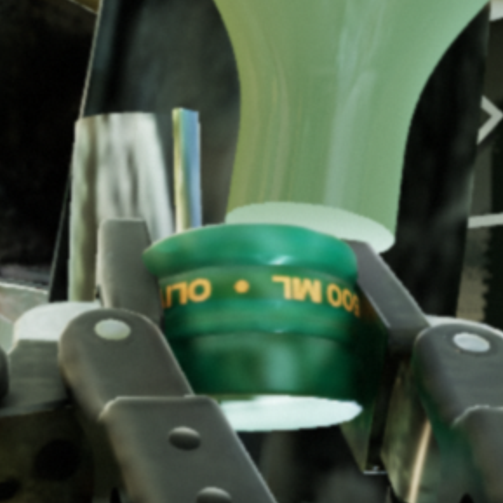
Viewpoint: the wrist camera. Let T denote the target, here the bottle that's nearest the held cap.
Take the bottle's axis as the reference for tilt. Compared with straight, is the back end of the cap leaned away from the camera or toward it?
Toward the camera
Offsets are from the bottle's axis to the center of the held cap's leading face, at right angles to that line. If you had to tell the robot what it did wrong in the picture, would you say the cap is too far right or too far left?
I'd say it's too far left.
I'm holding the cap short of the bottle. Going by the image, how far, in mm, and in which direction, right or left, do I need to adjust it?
8.5 mm, right
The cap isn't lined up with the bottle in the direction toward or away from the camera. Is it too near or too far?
Too near
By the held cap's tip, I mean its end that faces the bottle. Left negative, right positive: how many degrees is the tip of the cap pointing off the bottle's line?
-10.1°
